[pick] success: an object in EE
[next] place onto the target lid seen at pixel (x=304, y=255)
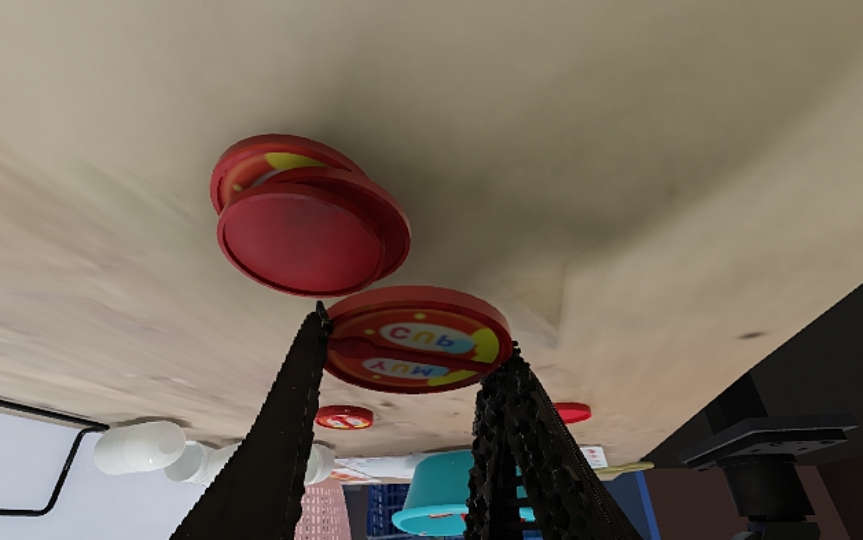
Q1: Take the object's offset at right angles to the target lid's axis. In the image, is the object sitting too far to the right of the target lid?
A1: Yes
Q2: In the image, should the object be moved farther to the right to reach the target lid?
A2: No
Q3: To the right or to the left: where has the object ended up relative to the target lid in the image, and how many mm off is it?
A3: To the right, 32.4 mm
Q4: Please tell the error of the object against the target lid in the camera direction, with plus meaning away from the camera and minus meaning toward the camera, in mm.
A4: -10.9 mm
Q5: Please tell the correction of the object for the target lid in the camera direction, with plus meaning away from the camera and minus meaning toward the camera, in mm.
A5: +10.9 mm
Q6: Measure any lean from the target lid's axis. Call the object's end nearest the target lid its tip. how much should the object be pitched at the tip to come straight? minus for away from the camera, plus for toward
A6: +3.4°
